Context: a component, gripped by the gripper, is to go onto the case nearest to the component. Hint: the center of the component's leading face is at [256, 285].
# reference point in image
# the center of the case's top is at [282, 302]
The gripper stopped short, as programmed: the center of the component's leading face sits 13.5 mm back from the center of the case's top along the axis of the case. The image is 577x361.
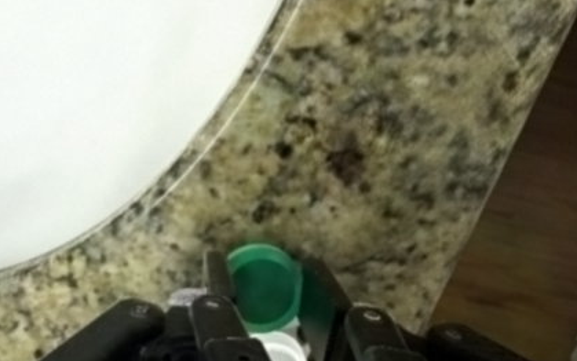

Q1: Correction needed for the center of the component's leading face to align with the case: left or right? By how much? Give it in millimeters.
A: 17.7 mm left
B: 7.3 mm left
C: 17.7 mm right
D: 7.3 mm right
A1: D

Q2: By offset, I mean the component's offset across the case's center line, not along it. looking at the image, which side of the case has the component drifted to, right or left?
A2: left

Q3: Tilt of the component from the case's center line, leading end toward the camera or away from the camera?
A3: Away

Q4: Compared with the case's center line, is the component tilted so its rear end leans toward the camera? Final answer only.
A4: Yes

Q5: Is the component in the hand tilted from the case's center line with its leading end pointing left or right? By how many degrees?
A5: Left, 5.6°

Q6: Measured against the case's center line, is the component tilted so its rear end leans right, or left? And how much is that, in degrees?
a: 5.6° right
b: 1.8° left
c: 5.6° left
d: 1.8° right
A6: a

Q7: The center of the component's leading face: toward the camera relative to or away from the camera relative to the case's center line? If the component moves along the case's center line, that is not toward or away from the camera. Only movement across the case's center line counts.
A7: Toward
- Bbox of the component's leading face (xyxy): [214, 243, 298, 325]
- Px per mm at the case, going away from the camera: 2.2
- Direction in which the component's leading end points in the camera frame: [0.01, -0.15, 0.99]
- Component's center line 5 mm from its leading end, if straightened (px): [258, 291]
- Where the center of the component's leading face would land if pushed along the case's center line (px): [252, 268]
